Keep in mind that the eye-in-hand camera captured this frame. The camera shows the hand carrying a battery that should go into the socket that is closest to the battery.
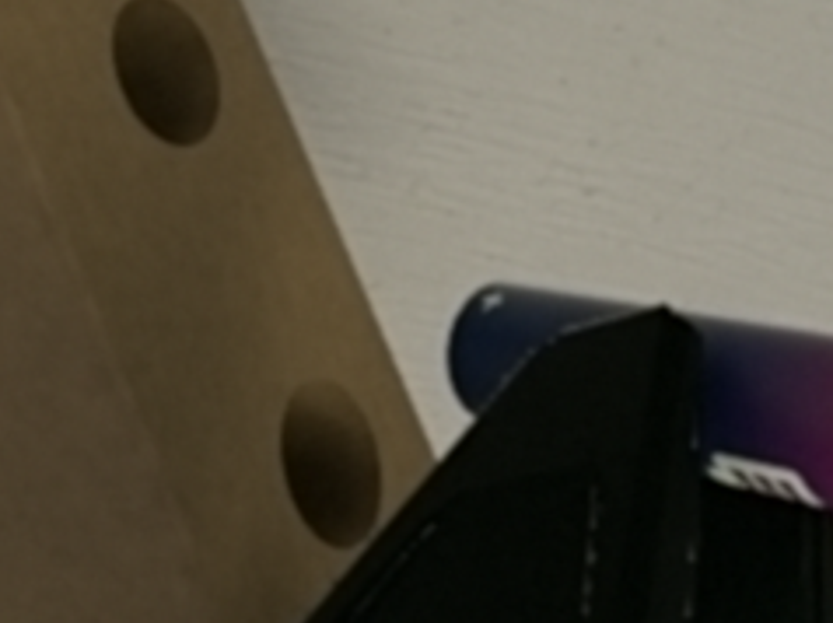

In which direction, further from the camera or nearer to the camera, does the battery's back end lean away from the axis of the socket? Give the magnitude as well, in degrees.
20° nearer
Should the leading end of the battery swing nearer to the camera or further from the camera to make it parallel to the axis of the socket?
nearer
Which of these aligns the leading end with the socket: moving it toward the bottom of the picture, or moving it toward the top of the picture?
down
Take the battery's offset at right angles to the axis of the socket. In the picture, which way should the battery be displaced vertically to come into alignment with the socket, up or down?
Down
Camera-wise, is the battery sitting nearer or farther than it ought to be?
nearer
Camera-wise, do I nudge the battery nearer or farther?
farther
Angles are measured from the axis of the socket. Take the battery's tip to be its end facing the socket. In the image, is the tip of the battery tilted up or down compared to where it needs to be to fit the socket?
up
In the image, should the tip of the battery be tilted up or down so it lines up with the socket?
down
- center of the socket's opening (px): (332, 461)
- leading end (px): (481, 347)
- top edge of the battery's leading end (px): (476, 282)
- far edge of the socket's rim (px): (377, 446)
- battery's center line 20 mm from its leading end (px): (672, 386)
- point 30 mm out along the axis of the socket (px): (636, 371)
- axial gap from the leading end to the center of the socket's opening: 20.8 mm
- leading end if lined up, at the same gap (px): (537, 400)
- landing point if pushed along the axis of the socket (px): (274, 413)
